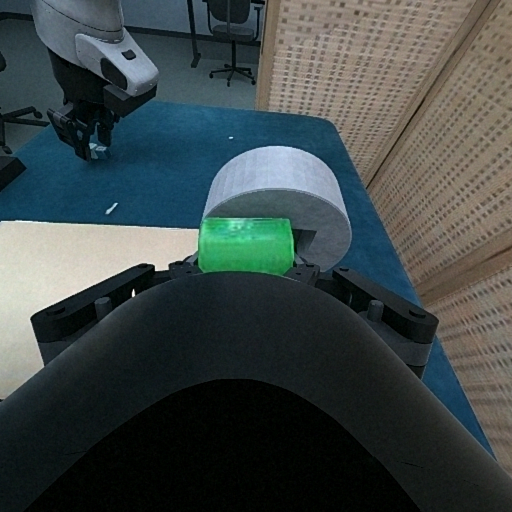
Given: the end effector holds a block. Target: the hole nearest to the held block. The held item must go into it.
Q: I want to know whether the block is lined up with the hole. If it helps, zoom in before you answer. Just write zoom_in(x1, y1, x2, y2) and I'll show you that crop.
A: zoom_in(90, 130, 330, 370)
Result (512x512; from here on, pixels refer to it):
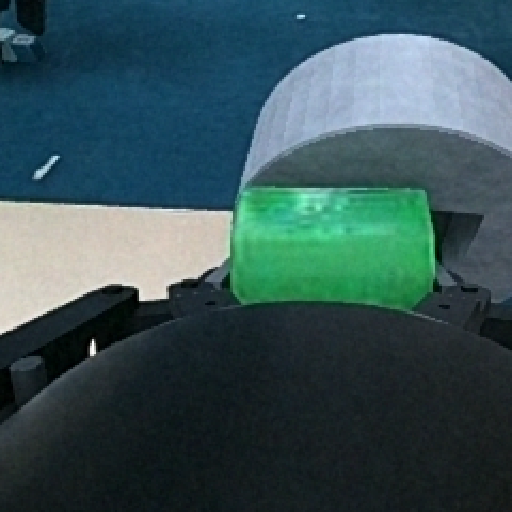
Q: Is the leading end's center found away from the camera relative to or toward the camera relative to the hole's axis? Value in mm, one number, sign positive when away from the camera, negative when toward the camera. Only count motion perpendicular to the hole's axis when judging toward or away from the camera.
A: -15.5
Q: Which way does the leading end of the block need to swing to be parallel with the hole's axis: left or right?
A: right
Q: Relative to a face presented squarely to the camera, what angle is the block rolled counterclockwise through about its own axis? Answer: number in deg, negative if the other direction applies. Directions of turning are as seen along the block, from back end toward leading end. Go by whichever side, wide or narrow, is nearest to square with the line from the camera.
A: 1
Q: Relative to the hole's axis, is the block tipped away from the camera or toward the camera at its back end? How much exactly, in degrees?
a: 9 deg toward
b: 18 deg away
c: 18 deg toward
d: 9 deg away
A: a
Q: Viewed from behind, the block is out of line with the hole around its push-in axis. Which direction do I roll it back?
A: Clockwise
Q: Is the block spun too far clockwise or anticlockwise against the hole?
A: anticlockwise
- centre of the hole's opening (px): (390, 255)
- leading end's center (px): (334, 250)
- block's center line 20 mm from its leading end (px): (333, 289)
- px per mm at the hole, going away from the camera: 1.4
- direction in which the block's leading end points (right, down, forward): [-0.02, -0.72, 0.70]
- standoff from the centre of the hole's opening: 10.4 mm
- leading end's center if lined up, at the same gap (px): (390, 275)
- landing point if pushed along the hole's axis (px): (336, 230)
